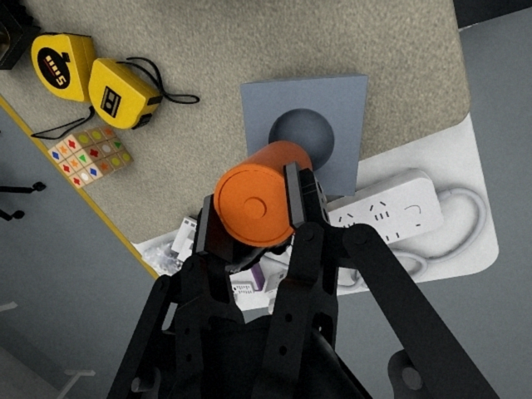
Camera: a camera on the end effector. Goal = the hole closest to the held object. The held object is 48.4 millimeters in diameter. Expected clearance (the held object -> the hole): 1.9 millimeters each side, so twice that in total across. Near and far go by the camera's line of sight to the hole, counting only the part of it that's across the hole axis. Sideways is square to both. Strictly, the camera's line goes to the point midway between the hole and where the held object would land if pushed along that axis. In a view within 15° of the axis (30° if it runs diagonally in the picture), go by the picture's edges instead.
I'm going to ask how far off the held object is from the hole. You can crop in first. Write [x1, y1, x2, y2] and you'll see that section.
[170, 50, 380, 260]
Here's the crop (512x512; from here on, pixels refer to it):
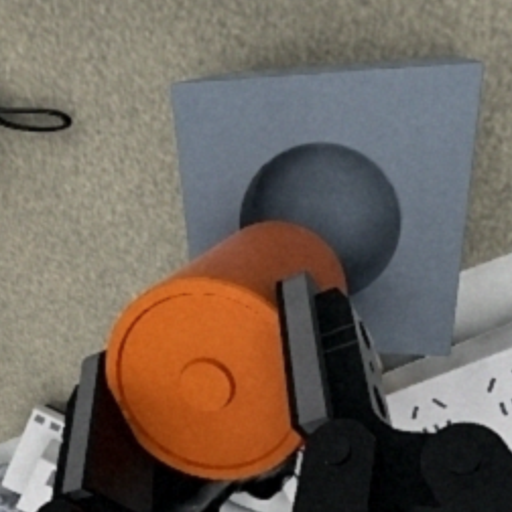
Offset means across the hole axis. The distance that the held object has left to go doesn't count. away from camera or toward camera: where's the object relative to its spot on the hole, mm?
away from camera, 25 mm
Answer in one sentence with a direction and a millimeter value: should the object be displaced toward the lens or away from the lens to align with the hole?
It should be displaced 25 mm toward the lens.
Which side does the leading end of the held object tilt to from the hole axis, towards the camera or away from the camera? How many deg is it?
5.9 degrees away
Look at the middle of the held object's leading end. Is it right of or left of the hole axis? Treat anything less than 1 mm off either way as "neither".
Left
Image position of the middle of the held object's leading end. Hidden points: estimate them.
(275,292)
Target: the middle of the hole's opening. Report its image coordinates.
(317,227)
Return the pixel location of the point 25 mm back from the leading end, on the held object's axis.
(259,313)
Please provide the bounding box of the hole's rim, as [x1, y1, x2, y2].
[240, 143, 399, 301]
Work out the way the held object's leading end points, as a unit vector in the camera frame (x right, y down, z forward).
[0.25, -0.37, 0.89]
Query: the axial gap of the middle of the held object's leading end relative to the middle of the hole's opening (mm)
6
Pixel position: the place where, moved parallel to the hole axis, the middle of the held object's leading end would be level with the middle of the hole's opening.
(278,286)
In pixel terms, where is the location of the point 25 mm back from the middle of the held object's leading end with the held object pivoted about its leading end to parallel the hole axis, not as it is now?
(260,322)
